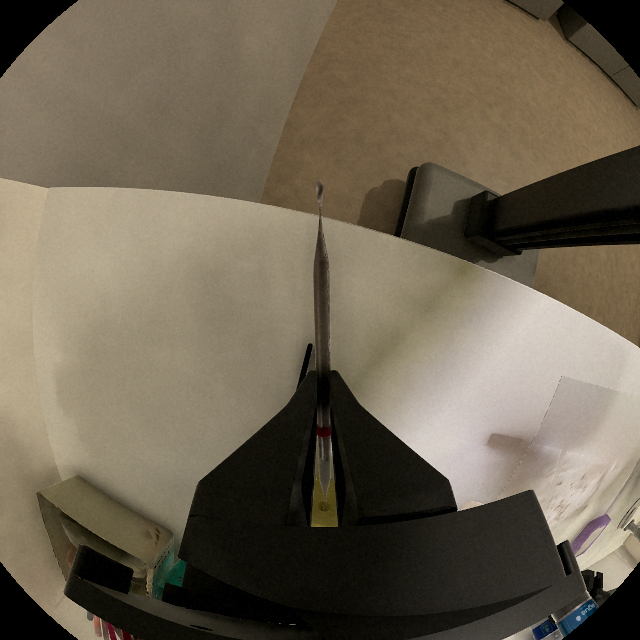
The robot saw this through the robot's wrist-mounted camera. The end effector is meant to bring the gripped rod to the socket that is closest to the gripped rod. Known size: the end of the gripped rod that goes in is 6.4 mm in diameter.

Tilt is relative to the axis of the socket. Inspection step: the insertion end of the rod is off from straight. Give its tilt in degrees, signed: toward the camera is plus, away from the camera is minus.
-11.4°

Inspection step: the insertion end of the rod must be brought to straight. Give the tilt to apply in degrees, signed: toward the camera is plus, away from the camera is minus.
11.4°

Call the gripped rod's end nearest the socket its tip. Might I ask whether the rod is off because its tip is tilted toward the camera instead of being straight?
No

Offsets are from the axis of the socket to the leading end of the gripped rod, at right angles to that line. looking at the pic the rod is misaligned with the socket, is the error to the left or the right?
to the right

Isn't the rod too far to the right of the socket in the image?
Yes

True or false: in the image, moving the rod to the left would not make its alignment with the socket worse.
True

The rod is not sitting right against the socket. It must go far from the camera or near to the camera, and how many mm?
Far from the camera, by 6 mm.

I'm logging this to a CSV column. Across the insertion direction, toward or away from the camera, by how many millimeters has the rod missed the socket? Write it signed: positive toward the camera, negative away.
6

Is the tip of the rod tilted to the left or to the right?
The tip is tilted to the right.

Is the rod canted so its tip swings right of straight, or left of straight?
Right

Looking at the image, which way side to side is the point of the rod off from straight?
Right
